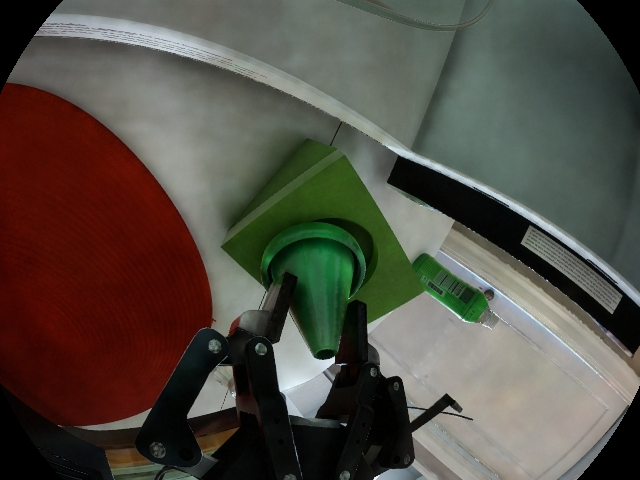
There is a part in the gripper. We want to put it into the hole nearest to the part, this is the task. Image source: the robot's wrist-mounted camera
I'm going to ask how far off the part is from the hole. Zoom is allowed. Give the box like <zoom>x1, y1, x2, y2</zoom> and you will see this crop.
<zoom>240, 190, 450, 400</zoom>
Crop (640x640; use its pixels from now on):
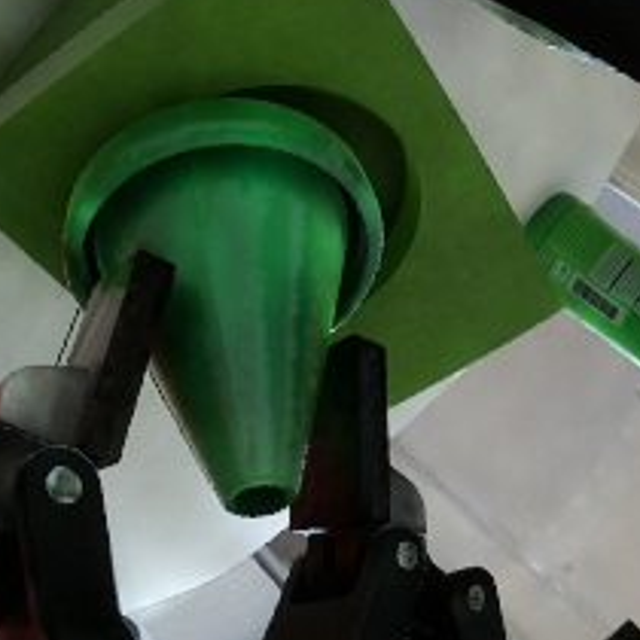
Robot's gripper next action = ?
Move the part 11.2 mm to the right. Then push it straight in.
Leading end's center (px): (221, 236)
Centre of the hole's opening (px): (270, 227)
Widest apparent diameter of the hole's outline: 311 px
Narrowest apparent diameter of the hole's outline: 249 px
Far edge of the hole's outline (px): (287, 336)
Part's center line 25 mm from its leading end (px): (232, 312)
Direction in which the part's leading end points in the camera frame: [-0.11, -0.51, 0.85]
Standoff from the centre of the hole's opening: 0.6 mm
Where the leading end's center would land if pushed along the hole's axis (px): (221, 234)
